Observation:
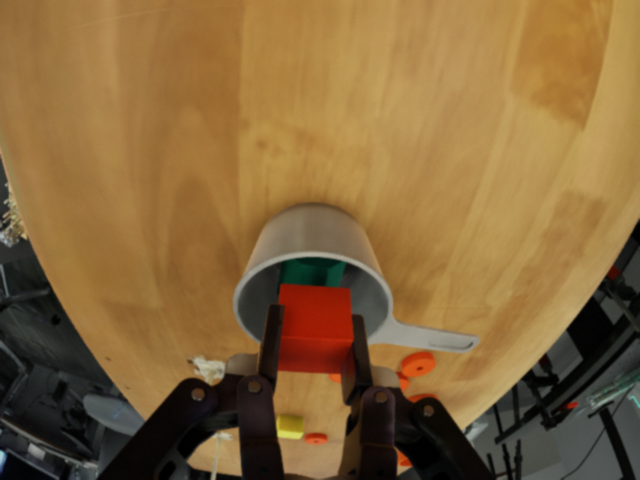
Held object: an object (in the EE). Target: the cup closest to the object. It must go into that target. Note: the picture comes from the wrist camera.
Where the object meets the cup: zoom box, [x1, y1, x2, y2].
[160, 130, 460, 430]
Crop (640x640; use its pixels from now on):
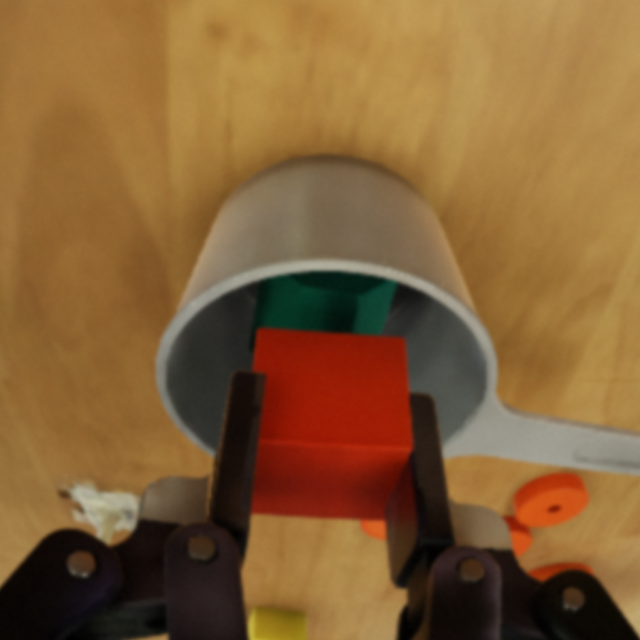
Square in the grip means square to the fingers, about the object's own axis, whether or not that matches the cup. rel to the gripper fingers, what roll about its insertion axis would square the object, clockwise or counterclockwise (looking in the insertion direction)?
clockwise
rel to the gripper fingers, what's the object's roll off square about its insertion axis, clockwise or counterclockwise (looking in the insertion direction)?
counterclockwise
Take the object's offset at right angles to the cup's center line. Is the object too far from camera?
No
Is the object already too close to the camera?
Yes
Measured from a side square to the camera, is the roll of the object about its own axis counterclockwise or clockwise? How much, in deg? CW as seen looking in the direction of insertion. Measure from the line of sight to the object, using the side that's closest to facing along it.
Clockwise, 4°
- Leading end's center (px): [326, 372]
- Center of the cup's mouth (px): [326, 396]
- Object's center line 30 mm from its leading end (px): [325, 475]
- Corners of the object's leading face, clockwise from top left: [256, 325], [405, 335], [387, 413], [255, 404]
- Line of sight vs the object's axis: 47°
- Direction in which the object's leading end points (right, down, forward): [-0.01, -0.57, 0.82]
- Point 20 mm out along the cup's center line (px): [326, 461]
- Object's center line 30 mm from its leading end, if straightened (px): [326, 476]
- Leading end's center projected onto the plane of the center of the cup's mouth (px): [326, 369]
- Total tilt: 1°
